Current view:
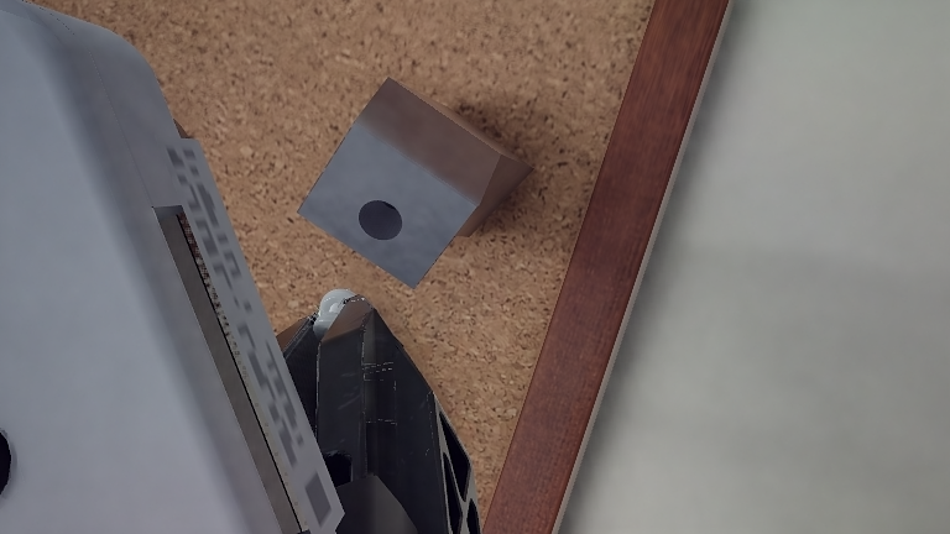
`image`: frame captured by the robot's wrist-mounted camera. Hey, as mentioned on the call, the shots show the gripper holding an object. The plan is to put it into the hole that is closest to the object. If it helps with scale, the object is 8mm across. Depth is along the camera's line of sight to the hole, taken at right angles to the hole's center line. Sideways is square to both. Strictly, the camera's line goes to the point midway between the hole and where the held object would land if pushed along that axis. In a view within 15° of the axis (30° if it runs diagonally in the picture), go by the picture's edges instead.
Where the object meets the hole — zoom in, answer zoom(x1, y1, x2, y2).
zoom(260, 140, 490, 370)
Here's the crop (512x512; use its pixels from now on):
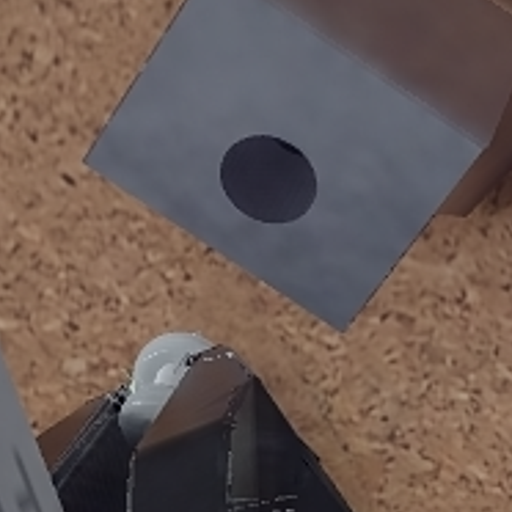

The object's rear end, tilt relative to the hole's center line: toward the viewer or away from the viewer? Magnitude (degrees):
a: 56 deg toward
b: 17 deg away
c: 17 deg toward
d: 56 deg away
c

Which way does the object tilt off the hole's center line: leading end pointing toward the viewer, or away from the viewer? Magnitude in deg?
away, 17 deg

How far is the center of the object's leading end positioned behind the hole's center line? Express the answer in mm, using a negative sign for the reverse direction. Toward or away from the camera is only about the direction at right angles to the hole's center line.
-1

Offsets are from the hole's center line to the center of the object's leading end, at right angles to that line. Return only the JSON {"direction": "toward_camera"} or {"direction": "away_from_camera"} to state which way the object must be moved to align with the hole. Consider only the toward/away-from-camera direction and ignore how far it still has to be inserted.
{"direction": "away_from_camera"}

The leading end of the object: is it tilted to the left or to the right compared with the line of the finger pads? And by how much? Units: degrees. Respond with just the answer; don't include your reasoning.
right, 1 deg

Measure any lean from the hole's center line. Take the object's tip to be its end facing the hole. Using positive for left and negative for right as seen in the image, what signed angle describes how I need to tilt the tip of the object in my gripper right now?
-3°

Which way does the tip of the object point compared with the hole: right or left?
Left

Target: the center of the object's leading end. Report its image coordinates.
(199, 330)

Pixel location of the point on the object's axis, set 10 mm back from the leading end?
(184, 369)

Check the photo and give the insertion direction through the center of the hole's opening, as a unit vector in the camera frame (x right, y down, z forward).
[0.20, -0.51, 0.84]

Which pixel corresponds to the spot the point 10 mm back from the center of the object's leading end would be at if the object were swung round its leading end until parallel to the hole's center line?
(164, 392)

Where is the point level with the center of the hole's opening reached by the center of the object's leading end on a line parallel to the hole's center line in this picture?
(284, 181)

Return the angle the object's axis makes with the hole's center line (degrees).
17 deg
